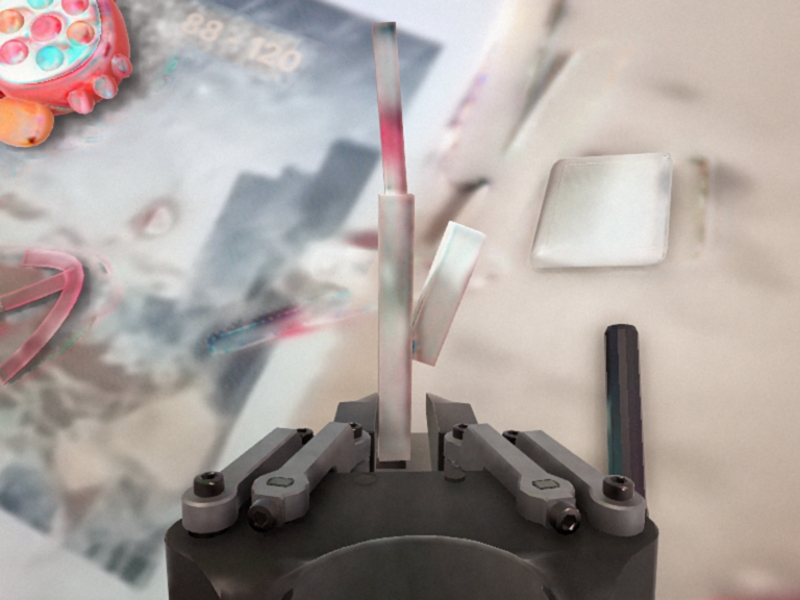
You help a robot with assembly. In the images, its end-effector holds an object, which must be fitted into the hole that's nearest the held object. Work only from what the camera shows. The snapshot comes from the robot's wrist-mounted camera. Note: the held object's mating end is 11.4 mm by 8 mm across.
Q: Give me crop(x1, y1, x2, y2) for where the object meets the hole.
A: crop(300, 320, 480, 500)
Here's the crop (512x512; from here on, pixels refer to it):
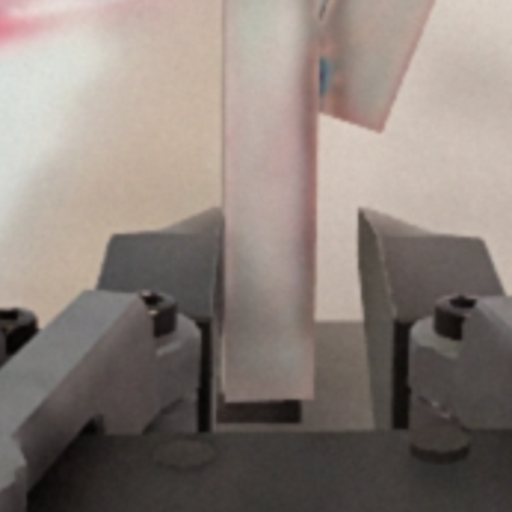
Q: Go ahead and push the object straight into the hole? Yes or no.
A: No. Tilt the object's tail end 7° away from the camera, pivoting on its leading end. Turn it 4° clockwise, as seen from its tail end. Shift the object 2.1 mm left and 4.4 mm away from the camera. Then slide it straight in.
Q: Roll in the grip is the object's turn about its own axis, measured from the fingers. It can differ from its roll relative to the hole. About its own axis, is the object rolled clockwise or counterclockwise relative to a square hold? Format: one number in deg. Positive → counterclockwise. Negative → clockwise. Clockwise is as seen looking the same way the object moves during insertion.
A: 5
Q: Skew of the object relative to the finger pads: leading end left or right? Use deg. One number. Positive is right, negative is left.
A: 1
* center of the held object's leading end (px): (266, 385)
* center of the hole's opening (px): (250, 408)
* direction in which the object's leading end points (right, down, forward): [0.01, 0.97, 0.25]
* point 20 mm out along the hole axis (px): (252, 257)
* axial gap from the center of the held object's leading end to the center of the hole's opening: 4.8 mm
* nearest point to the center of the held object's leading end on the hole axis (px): (250, 372)
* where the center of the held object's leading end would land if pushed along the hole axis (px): (266, 421)
